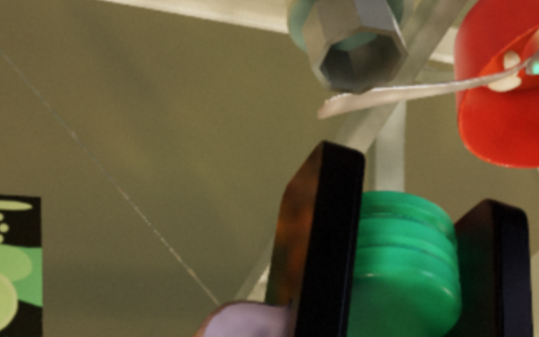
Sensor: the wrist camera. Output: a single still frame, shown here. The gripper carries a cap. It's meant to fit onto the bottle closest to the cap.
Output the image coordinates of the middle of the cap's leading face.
(381, 234)

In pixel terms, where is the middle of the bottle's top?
(360, 62)

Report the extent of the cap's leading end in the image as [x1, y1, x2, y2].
[308, 188, 455, 274]

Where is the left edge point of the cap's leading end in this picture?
(310, 242)

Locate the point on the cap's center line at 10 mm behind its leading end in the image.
(382, 286)

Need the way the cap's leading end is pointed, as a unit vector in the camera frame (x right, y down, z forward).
[0.02, -0.68, 0.73]

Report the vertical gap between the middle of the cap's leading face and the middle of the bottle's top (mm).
37.7

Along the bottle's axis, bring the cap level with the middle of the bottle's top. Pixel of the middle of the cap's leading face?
(337, 77)

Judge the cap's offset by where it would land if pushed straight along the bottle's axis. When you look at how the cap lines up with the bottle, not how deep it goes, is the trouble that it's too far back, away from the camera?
Yes

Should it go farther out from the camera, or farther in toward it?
Farther in toward the camera, 2.3 mm.

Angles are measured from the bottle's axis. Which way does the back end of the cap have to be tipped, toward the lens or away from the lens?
Away from the lens

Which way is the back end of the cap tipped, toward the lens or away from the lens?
Toward the lens

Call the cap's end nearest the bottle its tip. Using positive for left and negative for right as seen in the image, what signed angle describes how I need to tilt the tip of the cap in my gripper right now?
12°

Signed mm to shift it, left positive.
-5.4 mm
